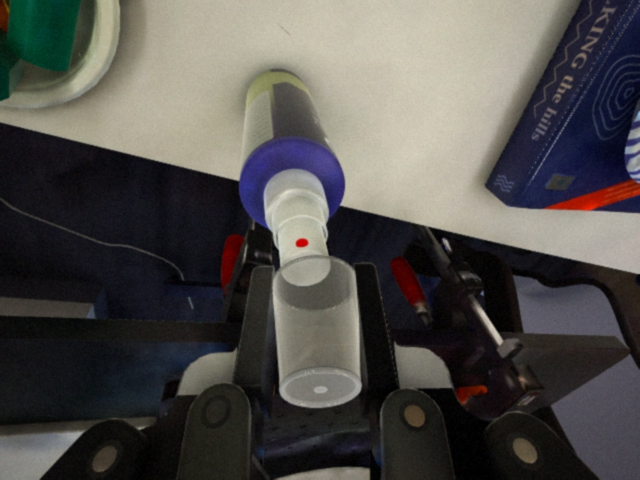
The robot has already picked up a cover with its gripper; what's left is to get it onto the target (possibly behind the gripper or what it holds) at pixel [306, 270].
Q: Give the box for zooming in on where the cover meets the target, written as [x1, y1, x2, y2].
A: [200, 150, 490, 440]
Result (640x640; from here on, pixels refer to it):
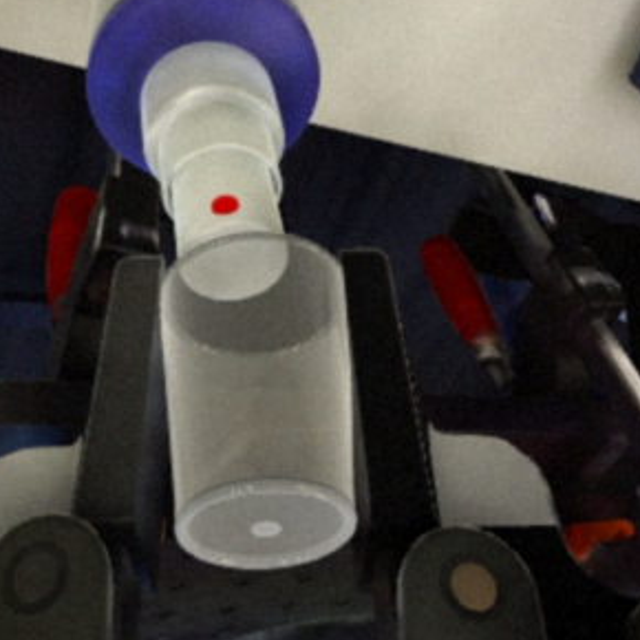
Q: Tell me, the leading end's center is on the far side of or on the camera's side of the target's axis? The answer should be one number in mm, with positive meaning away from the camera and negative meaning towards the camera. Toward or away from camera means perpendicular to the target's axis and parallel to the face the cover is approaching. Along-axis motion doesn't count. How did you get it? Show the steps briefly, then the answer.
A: Leading end at (254, 298), target at (234, 265)
Gap along the axis ≈ 13.6 mm
Pushed straight on, it lands at (242, 231)
Its miss has a component of 32.0 px towards the camera
Scale that way ≈ 4.6 px/mm
Offset = 32.0 / 4.6 = 7.0 mm
Answer: -7.0
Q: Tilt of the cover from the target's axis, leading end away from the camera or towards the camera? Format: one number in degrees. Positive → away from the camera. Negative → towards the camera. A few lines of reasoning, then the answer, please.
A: Leading end at (254, 298)
30 mm back along its center line: (265, 517)
If it were straight, that would be at (294, 513)
The difference has a component of 0.6 px away from the camera
At about 4.39 px/mm, that's 0.6 / 4.39 = 0.1 mm
Its back end leans asin(0.1 / 30) = 0° that way
Answer: 0
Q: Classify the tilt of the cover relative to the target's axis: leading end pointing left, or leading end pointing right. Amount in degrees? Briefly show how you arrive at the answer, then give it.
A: Leading end at (254, 298)
30 mm back along its center line: (265, 517)
If it were straight, that would be at (294, 513)
The difference has a component of 29.2 px left
At about 9.59 px/mm, that's 29.2 / 9.59 = 3.0 mm
Its back end leans asin(3.0 / 30) = 6° that way, so its leading end points right
Answer: right, 6 deg
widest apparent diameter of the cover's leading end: 189 px
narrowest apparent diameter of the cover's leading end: 124 px
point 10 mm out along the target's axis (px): (242, 313)
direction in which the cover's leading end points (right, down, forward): [-0.05, -0.66, 0.75]
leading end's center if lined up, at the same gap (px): (245, 332)
